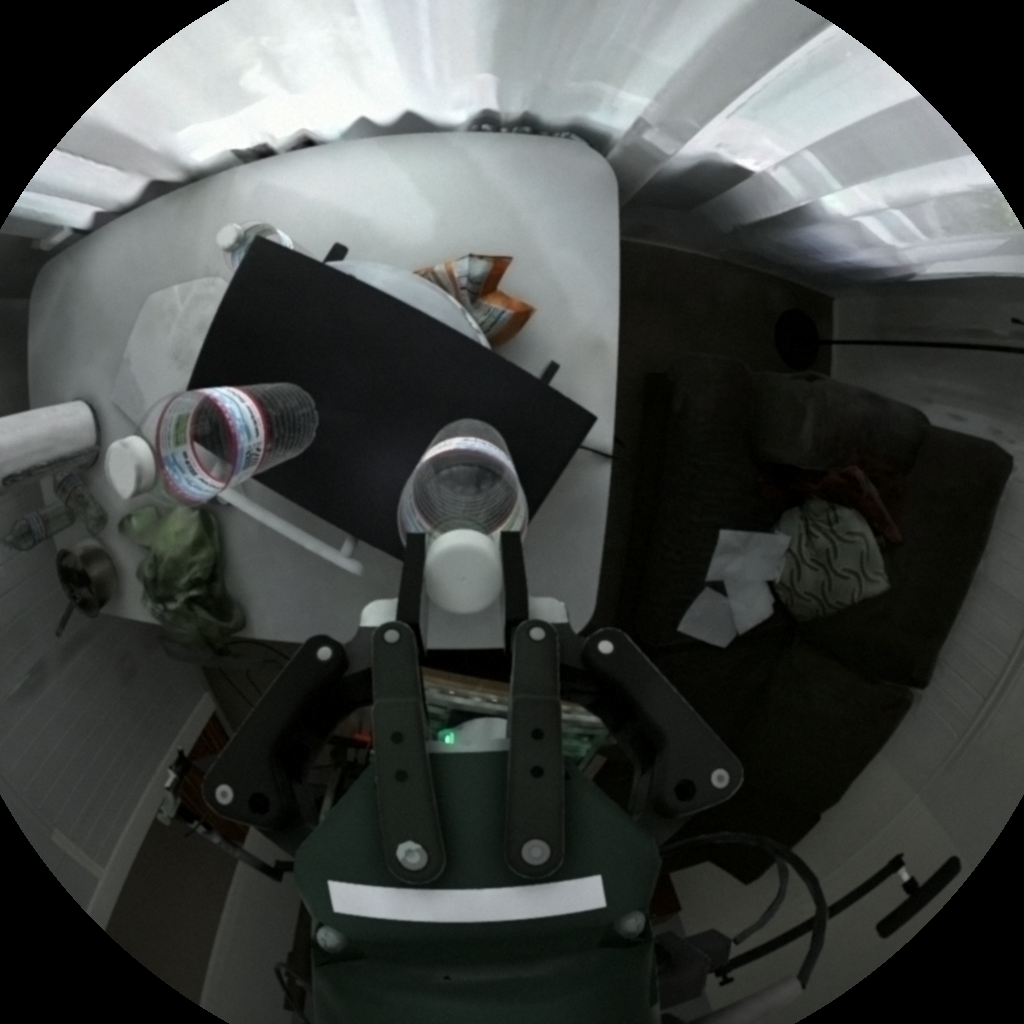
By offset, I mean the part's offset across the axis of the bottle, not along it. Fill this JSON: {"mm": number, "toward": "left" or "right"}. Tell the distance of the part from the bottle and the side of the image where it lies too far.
{"mm": 2.1, "toward": "right"}

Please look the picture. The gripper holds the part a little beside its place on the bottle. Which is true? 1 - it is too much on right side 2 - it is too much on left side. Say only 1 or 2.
1

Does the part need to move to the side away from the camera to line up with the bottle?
Yes

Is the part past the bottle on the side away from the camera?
No

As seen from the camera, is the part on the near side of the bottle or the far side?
near
